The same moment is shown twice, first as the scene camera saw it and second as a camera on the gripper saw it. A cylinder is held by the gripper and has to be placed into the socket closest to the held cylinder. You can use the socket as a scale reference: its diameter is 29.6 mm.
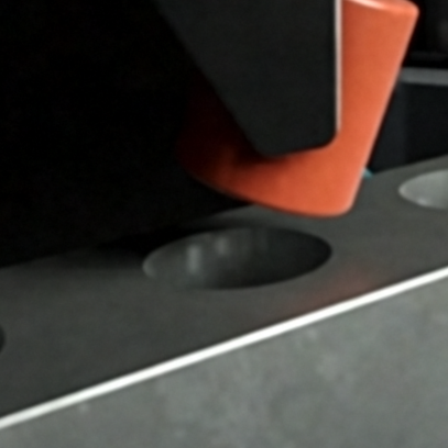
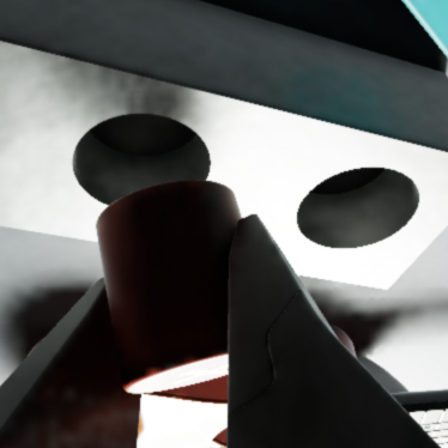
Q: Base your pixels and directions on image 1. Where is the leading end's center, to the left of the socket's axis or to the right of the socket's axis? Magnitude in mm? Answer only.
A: Right, 4.7 mm
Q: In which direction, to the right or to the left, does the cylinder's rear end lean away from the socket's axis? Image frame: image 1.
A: Right
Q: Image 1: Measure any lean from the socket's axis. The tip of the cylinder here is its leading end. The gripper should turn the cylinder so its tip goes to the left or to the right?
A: So the tip goes to the right.
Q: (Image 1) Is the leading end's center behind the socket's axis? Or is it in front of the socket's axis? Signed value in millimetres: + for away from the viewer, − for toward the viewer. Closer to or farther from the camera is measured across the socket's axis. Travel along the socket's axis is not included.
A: 2.7
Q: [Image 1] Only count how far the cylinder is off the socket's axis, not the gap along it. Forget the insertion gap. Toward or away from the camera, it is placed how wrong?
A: Too far away from the camera
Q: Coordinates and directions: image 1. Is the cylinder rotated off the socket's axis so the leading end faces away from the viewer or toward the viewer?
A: Away
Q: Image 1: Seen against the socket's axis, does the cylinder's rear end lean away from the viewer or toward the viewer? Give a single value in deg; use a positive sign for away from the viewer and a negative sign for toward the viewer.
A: -3.5
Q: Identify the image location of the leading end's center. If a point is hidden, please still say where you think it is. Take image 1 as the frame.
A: (262, 180)
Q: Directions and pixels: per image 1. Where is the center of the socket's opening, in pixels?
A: (238, 256)
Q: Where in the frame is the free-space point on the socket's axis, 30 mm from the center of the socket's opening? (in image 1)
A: (221, 63)
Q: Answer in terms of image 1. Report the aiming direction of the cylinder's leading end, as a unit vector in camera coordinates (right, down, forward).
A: [-0.31, 0.89, 0.34]
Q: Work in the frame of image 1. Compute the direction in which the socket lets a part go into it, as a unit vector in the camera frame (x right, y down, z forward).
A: [0.07, 0.95, 0.32]
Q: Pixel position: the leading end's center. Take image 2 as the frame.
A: (166, 210)
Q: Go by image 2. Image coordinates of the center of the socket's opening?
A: (142, 166)
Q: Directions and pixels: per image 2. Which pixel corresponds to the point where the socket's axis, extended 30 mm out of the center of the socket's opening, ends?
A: (137, 283)
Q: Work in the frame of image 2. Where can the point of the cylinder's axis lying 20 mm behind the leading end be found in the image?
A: (187, 306)
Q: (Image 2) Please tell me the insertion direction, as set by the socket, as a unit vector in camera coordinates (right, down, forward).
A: [-0.07, -0.67, 0.74]
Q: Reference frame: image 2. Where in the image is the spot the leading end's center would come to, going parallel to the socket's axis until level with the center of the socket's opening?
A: (166, 172)
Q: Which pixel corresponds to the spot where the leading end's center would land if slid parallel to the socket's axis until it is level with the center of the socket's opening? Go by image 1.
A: (267, 248)
